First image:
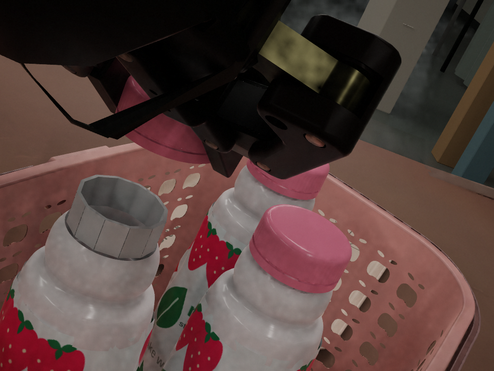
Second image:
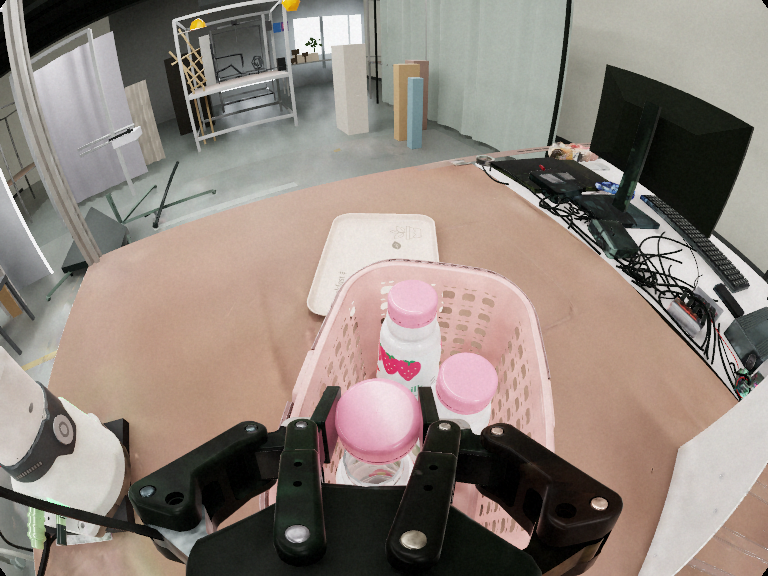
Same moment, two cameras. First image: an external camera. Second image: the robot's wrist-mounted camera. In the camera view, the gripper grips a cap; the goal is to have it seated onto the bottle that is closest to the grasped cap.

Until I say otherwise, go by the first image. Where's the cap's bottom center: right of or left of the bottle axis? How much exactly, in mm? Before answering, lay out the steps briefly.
Bottom at (168, 134), bottle at (123, 200)
Gap along the axis ≈ 28.3 mm
Pushed straight on, it lands at (142, 200)
Its miss has a component of 17.4 px right
Scale that way ≈ 2.75 px/mm
Offset = 17.4 / 2.75 = 6.3 mm
Final answer: 6.3 mm right
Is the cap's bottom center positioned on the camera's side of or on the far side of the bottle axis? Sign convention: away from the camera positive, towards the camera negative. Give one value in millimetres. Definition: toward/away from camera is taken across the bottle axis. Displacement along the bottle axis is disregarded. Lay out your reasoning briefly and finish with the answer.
The first image: bottom at (168, 134), bottle at (123, 200)
The second image: bottom at (379, 426), bottle at (373, 457)
Let g be the gap along the axis, d the offset away from the first image's camera, and s the offset to the right in the first image
s ≈ 6.3 mm
In the first image it looks 27.5 mm out along the axis: 0.88 g + 0.48 d - 0.01 s = 27.5
In the second image it looks 14.8 mm out along the axis: 0.3 g + 0.94 d + 0.17 s = 14.8
Solving: g = 28.3 mm, d = 5.6 mm
Final answer: 5.6
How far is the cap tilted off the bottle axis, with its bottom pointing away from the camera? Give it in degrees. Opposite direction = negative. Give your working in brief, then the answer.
If it were straight, the cap would be seen about 67° from end-on
It's seen about 68° from end-on
Its top leans 68 - 67 = 1° away from the camera, so its bottom points towards the camera
Final answer: -1
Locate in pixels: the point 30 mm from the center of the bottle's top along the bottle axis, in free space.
(150, 129)
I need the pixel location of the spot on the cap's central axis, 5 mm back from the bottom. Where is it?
(173, 122)
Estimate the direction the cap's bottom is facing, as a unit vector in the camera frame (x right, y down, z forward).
[-0.37, 0.84, 0.39]
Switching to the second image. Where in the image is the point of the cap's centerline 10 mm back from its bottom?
(378, 418)
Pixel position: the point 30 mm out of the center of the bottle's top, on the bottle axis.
(370, 439)
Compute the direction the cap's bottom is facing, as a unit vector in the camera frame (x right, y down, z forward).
[0.04, 0.74, 0.68]
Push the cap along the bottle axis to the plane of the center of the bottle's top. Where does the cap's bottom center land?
(380, 445)
